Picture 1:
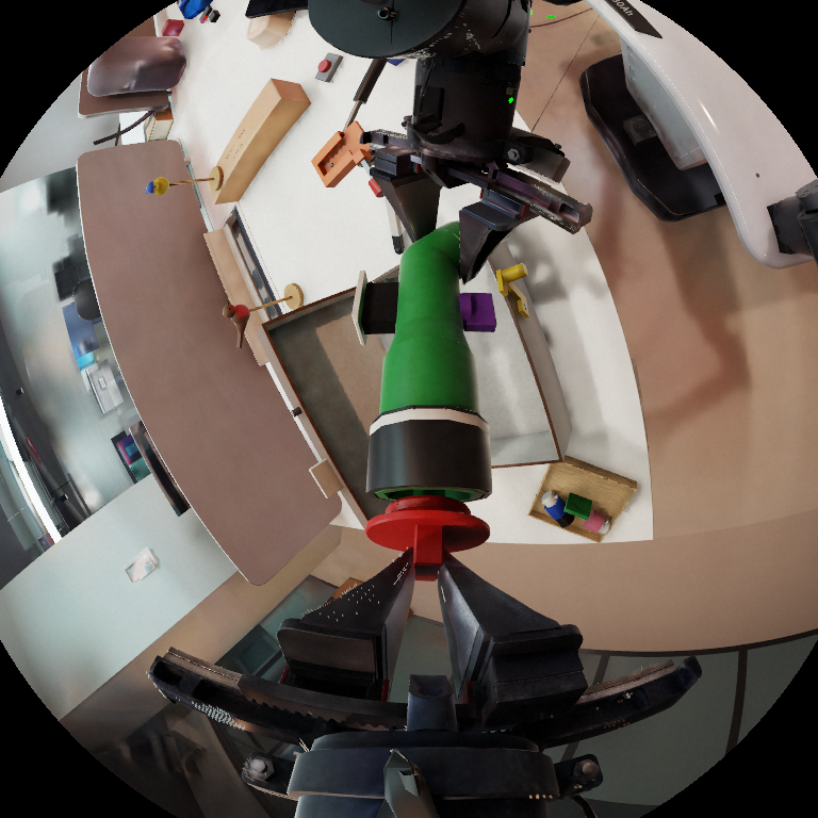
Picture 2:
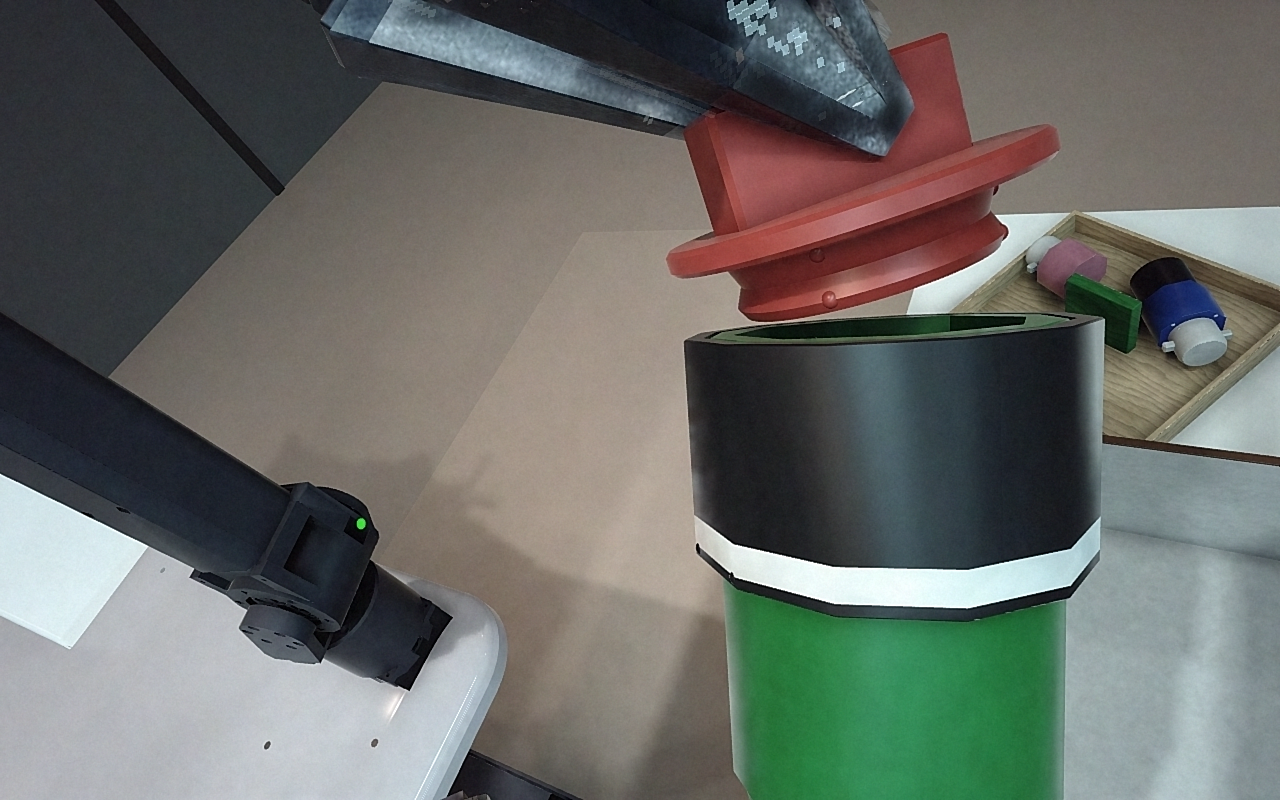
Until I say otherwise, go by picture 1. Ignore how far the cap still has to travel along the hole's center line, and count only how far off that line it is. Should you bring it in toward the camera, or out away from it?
Out away from it

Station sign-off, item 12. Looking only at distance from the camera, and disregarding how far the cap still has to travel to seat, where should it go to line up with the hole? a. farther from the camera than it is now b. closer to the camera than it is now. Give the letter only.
a

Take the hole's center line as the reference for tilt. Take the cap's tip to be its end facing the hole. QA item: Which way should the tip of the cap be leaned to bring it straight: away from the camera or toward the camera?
The tip should be leaned 16° toward the camera.

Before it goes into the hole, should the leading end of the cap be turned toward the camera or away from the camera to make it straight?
toward
